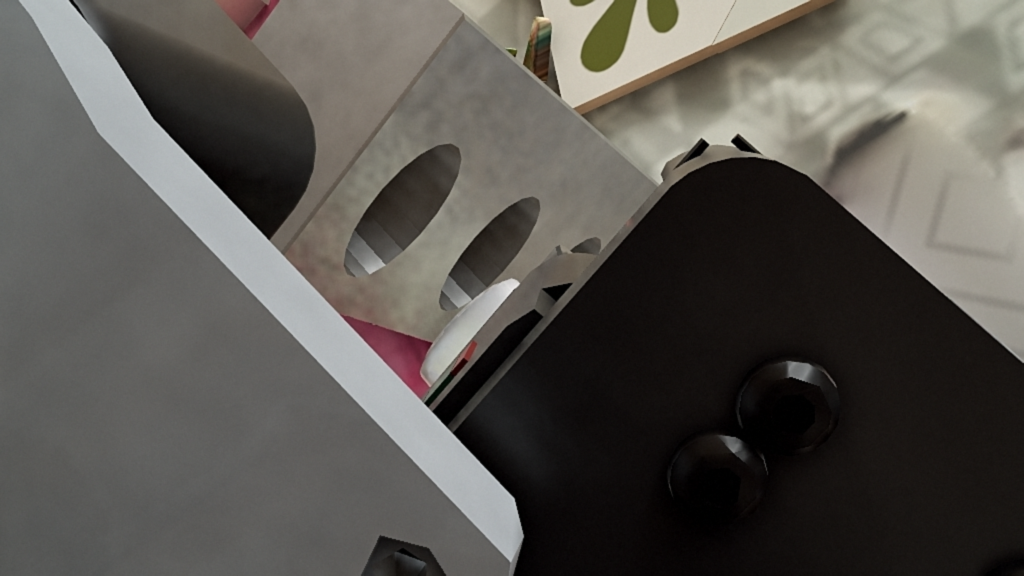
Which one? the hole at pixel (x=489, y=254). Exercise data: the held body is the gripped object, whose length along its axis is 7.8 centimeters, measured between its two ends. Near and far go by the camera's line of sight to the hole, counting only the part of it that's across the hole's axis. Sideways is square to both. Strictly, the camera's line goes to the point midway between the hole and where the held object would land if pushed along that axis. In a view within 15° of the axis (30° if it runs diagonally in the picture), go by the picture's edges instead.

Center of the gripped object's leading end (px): [464, 323]
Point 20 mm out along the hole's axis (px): [559, 324]
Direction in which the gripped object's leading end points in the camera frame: [-0.63, -0.68, 0.37]
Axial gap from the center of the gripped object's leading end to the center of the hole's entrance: 3 mm
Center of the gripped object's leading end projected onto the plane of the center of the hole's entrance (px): [453, 312]
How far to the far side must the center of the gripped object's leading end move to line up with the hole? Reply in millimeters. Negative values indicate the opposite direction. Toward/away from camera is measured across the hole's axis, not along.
-6
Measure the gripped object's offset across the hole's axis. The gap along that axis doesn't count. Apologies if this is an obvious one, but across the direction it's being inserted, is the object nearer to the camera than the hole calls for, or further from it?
further
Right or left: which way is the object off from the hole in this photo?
It's off to the left.
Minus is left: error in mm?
-12 mm
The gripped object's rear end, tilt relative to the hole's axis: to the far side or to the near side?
Far side
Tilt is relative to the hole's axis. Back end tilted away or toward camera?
away
